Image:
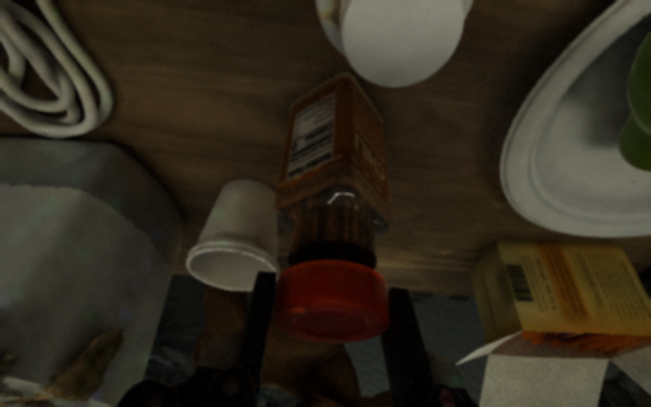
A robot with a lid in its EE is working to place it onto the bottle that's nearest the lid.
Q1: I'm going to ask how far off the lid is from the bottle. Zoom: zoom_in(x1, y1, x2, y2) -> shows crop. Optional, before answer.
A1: zoom_in(220, 200, 400, 380)
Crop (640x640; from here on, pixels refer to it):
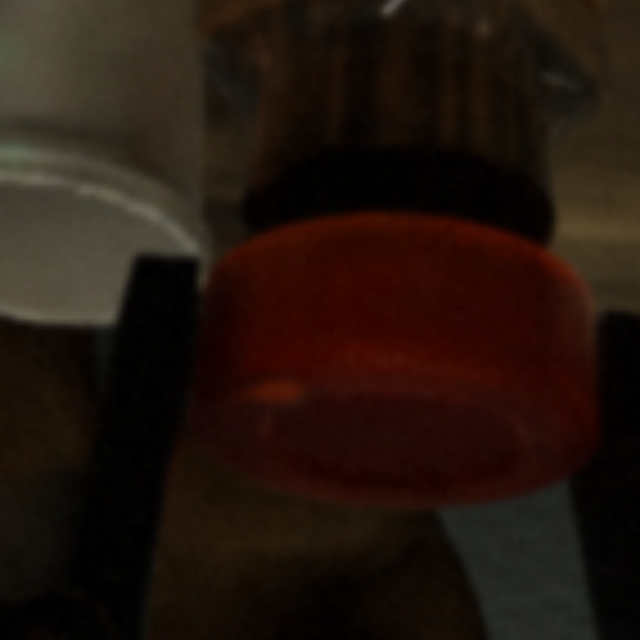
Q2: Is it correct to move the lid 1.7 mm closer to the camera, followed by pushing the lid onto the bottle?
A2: Yes. It's already straight, so go ahead.
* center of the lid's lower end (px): (397, 310)
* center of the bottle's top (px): (398, 223)
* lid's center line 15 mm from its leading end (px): (393, 442)
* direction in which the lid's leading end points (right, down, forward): [0.04, -0.77, 0.63]
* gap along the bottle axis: 10.3 mm
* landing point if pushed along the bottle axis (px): (399, 230)
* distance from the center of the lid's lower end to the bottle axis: 1.8 mm
